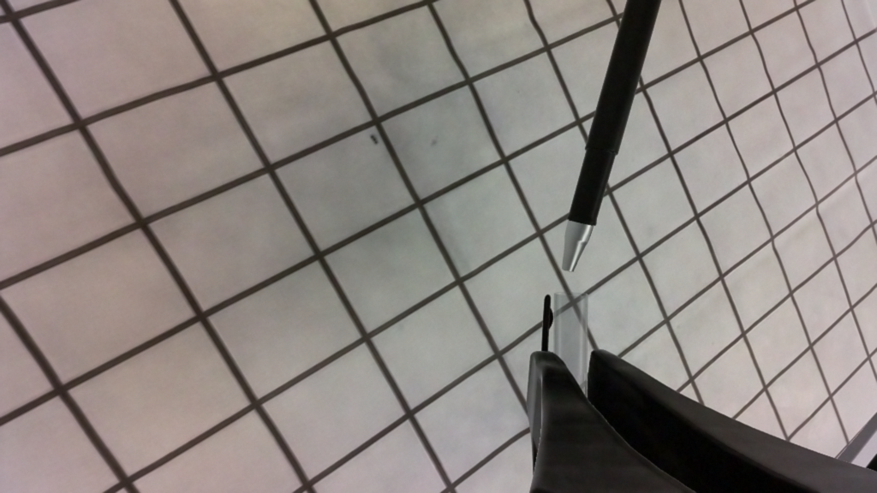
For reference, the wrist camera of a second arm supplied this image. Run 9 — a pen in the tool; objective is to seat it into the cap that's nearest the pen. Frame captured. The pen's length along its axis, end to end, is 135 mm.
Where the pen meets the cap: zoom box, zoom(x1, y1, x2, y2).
zoom(520, 180, 650, 310)
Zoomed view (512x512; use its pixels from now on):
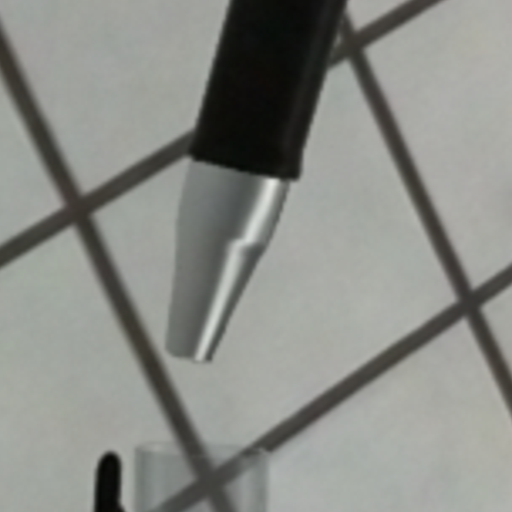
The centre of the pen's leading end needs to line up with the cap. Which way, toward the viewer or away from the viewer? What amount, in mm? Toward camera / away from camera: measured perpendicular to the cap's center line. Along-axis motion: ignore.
Hard to tell from this view: probably between 5.0 mm toward and 6.0 mm away. A closer look or another angle would help.
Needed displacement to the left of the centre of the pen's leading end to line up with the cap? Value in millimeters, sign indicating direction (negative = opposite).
-1.0
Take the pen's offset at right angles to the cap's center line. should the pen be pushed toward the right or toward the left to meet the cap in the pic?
toward the right
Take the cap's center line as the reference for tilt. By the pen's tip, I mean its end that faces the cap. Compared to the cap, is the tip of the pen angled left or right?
Left.
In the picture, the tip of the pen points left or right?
left
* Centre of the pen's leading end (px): [186, 358]
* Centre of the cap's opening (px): [200, 449]
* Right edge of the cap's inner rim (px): [263, 452]
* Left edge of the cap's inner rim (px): [138, 446]
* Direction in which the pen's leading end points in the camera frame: [-0.22, 0.96, 0.15]
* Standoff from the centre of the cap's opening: 6.8 mm
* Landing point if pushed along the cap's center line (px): [185, 445]
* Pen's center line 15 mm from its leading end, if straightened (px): [188, 167]
